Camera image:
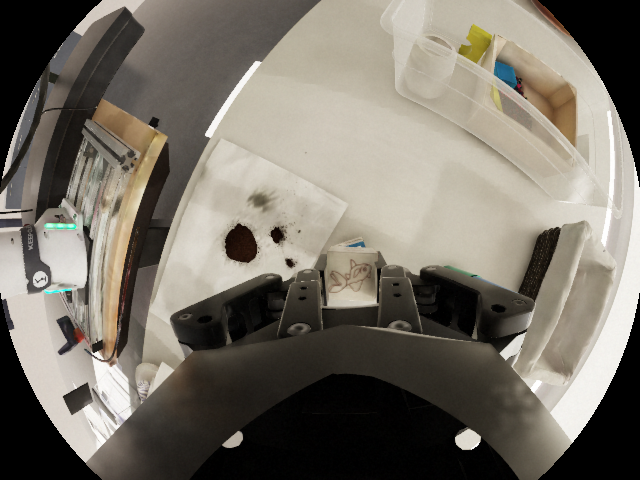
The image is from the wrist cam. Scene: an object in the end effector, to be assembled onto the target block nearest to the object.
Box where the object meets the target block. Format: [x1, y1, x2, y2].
[310, 210, 410, 310]
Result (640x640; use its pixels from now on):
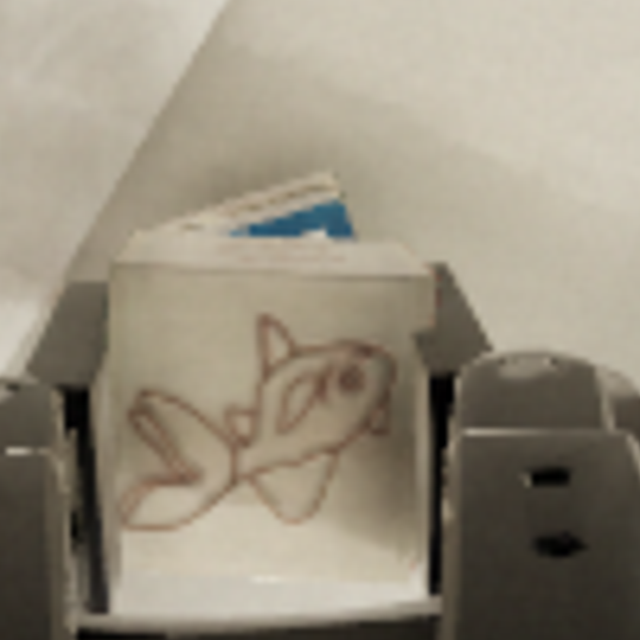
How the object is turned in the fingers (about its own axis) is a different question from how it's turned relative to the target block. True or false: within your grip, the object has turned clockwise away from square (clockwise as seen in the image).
True
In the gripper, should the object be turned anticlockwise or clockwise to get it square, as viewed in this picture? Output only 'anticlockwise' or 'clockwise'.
anticlockwise
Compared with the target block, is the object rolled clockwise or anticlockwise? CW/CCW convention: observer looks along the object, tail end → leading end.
Clockwise
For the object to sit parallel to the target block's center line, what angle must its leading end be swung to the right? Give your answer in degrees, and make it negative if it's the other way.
0
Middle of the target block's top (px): [263, 343]
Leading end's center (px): [263, 367]
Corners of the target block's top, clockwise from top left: [114, 266], [344, 195], [410, 418], [182, 485]
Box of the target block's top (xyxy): [114, 195, 410, 485]
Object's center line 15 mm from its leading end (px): [264, 396]
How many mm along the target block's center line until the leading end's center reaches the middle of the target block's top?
Unclear from nearly end-on: roughly 12 to 31 mm. A side view would help.
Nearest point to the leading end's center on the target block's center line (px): [263, 368]
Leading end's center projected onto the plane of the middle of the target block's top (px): [263, 341]
